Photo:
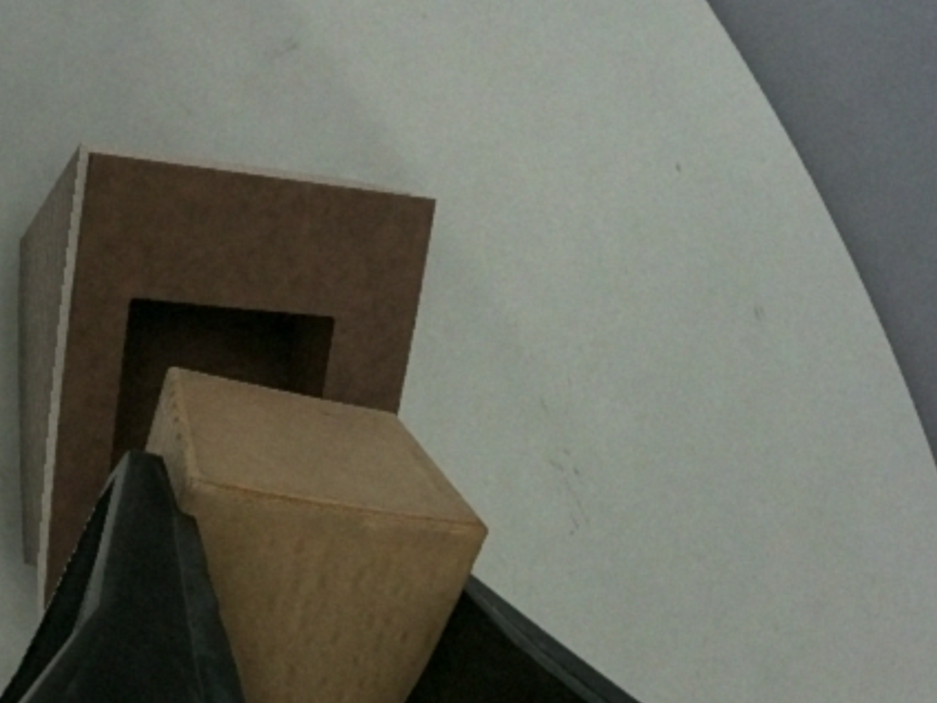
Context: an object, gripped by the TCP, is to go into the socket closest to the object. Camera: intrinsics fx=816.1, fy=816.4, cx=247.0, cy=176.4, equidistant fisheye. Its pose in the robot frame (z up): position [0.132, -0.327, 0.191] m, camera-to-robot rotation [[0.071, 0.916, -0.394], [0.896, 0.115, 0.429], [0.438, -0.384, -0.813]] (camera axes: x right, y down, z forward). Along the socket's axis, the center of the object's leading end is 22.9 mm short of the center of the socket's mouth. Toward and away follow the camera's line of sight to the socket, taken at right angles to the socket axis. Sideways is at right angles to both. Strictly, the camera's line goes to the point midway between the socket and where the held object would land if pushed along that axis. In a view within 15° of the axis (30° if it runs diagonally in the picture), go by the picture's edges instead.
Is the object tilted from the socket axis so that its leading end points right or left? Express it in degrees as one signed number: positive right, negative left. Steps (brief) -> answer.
Leading end at (253, 493)
30 mm back along its center line: (300, 636)
If it were straight, that would be at (327, 623)
The difference has a component of 29.7 px left
At about 10.28 px/mm, that's 29.7 / 10.28 = 2.9 mm
Its back end leans asin(2.9 / 30) = 6° that way, so its leading end points right
Answer: 6

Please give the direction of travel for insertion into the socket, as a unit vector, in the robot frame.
[-0.47, 0.20, -0.86]

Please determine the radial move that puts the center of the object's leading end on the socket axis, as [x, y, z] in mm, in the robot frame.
[-3.2, 0.1, 1.8]

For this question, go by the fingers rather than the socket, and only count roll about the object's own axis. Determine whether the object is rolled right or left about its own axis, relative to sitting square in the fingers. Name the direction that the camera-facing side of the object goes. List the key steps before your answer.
Across its leading end, its midline runs from (138, 470) to (360, 511)
Square in the fingers, that would run from (143, 457) to (354, 523)
So it's rolled about 8° left
Answer: Left

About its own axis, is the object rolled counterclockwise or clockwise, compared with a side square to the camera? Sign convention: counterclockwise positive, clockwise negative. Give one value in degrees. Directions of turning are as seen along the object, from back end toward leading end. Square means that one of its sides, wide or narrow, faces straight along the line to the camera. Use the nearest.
-32

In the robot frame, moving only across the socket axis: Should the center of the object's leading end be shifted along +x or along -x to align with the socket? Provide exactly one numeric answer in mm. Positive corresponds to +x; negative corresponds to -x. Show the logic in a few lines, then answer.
Move right ≈ 2.2 mm, along [-0.43, 0.80, 0.42]
Move to the far side ≈ -2.9 mm, along [0.77, 0.57, -0.29]
x: 2.2 × -0.43 + -2.9 × 0.77 = -3.2 mm
Answer: -3.2

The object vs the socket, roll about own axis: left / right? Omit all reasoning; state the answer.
Right

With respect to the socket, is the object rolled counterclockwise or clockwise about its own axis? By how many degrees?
7 deg clockwise

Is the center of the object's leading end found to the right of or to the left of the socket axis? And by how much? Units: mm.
2.2 mm left

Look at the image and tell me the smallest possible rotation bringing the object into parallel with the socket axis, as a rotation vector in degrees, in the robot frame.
[-4, -3, 2]

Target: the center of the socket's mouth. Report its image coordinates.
(221, 407)

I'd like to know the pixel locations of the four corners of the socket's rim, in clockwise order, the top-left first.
(130, 297), (335, 316), (303, 500), (107, 492)

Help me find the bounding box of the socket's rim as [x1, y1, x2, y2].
[107, 297, 335, 500]

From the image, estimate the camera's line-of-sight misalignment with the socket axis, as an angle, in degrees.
24

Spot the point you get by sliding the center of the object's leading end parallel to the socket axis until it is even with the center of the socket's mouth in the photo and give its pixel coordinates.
(217, 428)

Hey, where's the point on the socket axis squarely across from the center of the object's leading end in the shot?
(258, 468)
